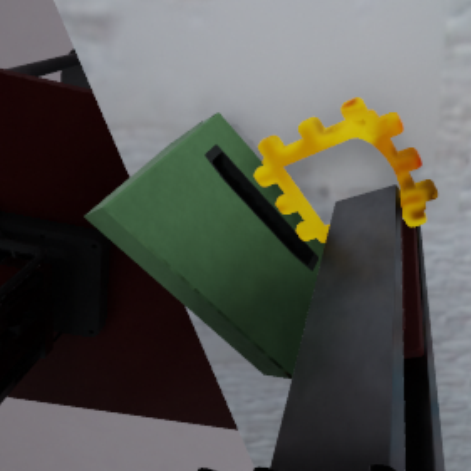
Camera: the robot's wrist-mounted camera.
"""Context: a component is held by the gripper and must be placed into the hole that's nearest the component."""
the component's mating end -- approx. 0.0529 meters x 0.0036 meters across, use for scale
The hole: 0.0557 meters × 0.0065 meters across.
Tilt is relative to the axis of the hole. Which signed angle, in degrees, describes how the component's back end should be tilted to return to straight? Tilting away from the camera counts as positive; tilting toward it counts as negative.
-18.1°

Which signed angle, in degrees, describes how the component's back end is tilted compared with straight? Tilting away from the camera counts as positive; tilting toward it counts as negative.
+18.1°

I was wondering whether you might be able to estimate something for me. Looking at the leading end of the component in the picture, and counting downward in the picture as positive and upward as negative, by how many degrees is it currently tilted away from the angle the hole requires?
+4.7°

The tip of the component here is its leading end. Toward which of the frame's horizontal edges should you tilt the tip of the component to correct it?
Toward the top edge

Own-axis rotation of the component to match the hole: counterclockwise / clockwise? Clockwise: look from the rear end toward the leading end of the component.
Clockwise

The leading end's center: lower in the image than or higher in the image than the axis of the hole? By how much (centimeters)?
Higher, 0.03 cm

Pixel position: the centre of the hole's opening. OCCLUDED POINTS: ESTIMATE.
(266, 212)

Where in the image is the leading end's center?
(279, 207)

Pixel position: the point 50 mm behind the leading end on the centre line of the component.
(407, 159)

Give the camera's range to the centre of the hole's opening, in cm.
13.5 cm

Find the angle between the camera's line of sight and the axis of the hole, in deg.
36.6°

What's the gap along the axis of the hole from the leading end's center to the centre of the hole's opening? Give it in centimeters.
0.85 cm

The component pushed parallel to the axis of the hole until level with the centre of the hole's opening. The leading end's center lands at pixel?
(265, 211)

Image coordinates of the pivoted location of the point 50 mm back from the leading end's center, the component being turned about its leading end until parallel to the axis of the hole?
(393, 176)
